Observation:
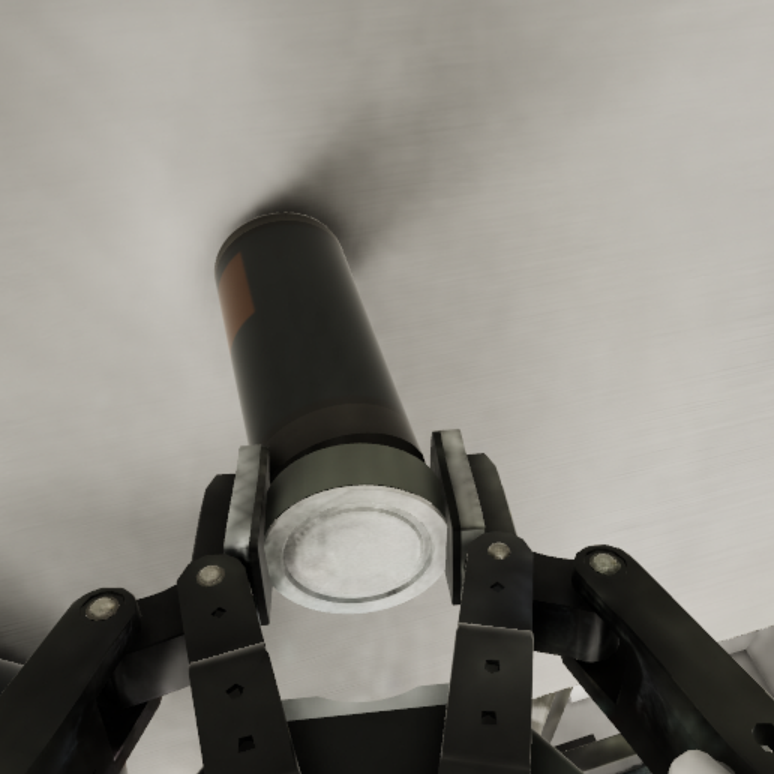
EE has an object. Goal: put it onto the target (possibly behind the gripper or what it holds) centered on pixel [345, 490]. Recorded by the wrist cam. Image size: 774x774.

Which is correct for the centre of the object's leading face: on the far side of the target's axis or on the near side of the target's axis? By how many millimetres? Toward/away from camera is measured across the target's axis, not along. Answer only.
near side, 6.3 mm

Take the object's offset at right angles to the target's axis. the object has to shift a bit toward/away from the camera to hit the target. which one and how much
away, 6.3 mm

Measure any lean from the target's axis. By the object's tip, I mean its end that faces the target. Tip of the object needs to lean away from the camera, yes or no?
No

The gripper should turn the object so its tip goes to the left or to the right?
So the tip goes to the left.

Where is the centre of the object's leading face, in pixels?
(354, 510)

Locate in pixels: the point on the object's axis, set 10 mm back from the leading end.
(357, 545)

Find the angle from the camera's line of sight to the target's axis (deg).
54°

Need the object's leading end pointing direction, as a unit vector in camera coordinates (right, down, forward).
[-0.12, -0.62, 0.77]

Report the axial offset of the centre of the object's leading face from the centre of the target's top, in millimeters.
10.3 mm

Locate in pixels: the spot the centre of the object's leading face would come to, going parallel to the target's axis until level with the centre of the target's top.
(343, 474)
